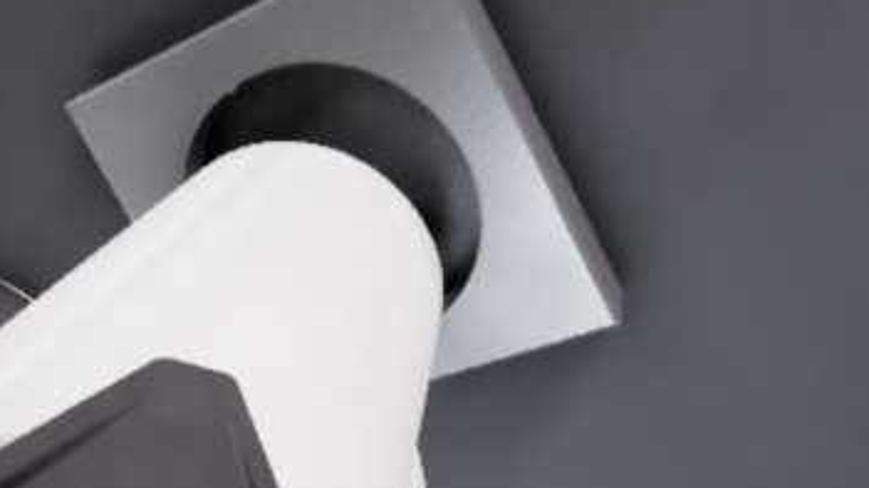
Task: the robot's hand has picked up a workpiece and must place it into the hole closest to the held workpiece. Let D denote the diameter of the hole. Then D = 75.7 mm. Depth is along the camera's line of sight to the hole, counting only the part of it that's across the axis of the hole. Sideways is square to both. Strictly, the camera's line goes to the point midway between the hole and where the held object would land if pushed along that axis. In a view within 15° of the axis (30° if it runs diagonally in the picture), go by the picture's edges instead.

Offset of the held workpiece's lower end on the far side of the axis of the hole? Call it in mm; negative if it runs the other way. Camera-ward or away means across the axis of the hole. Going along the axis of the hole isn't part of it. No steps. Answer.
14
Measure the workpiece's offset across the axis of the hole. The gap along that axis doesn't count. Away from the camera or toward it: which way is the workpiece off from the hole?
away
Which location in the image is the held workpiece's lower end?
[301, 272]
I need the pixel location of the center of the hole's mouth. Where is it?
[325, 212]
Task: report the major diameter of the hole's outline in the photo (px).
310 px
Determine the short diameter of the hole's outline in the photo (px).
271 px
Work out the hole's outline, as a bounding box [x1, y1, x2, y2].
[183, 63, 480, 348]
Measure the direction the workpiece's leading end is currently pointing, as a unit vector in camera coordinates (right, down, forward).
[0.29, -0.34, 0.89]
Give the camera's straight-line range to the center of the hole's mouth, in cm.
24.7 cm
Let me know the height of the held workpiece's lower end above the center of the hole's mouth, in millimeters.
6 mm
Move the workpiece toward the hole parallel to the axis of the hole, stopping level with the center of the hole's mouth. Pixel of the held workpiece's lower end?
[309, 261]
